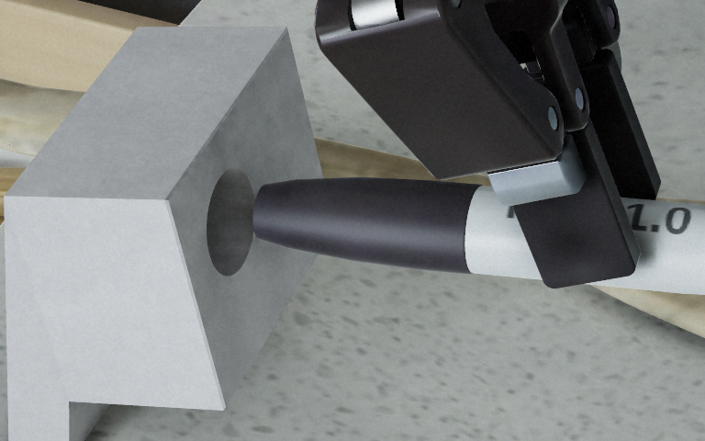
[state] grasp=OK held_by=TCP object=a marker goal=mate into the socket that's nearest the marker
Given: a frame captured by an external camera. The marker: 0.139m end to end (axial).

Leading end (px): (261, 211)
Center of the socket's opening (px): (231, 221)
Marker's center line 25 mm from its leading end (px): (364, 220)
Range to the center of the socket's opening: 62.1 cm
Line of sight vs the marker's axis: 72°
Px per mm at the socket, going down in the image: 4.3
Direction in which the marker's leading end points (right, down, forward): [-0.96, -0.08, 0.28]
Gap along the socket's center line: 0.92 cm
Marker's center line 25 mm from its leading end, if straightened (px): (361, 214)
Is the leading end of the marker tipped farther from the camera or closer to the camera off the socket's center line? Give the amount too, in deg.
6° closer
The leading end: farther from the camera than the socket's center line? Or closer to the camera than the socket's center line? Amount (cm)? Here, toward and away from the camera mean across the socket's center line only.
0.35 cm closer
